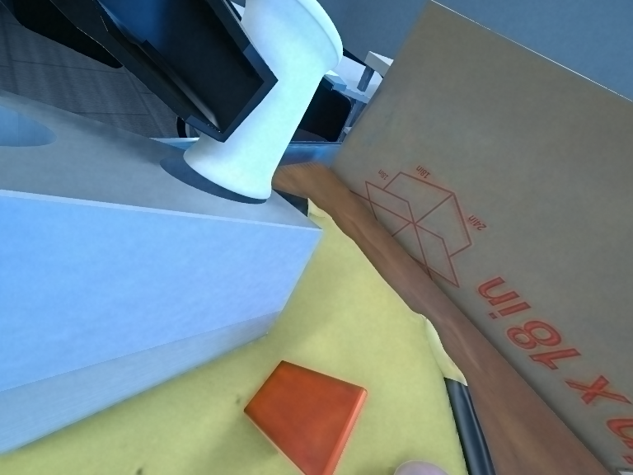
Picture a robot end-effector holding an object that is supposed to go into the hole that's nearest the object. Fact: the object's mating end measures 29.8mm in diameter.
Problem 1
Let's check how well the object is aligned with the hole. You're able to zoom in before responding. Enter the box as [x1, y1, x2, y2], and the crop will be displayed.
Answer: [40, 0, 320, 280]
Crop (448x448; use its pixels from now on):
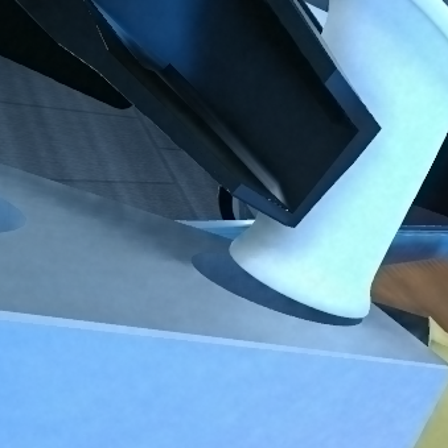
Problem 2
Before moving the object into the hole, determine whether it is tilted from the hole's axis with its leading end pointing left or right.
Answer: left
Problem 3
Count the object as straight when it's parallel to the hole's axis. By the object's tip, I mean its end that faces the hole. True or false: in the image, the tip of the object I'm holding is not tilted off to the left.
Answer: False
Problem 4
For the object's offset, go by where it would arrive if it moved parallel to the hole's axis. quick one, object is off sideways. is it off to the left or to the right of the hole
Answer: to the right
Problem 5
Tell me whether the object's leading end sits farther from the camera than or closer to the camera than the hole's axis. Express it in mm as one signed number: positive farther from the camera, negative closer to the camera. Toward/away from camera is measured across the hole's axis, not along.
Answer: 2.3
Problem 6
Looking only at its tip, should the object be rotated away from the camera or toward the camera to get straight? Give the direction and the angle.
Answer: Toward the camera, 3°
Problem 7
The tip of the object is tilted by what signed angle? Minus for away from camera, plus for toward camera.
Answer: -3°
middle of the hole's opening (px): (287, 289)
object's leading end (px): (305, 281)
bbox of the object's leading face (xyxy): [228, 244, 367, 318]
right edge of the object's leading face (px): (367, 310)
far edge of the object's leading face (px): (309, 266)
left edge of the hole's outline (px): (195, 254)
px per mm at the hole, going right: 5.3
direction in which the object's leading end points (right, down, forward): [-0.52, 0.79, 0.32]
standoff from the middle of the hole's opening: 2.4 mm
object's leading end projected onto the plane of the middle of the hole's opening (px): (302, 291)
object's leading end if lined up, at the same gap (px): (290, 278)
